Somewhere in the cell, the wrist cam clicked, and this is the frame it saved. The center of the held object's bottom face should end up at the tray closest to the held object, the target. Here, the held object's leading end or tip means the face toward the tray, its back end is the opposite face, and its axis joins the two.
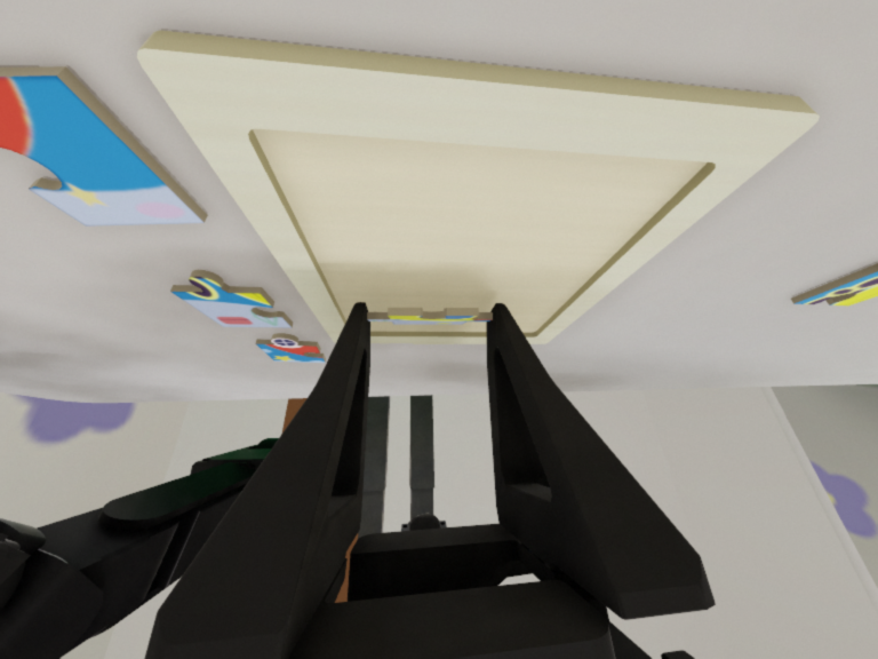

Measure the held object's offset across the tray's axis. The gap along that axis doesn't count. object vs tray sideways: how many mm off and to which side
11.3 mm, left

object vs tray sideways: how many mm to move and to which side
11.3 mm, right

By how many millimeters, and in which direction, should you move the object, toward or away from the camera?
14.1 mm toward the camera

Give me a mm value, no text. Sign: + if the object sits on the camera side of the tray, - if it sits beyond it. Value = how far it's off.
-14.1

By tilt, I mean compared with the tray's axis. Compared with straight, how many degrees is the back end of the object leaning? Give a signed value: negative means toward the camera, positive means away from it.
+20°

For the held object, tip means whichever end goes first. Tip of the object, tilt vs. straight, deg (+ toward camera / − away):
20°

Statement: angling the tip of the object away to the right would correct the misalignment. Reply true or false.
false
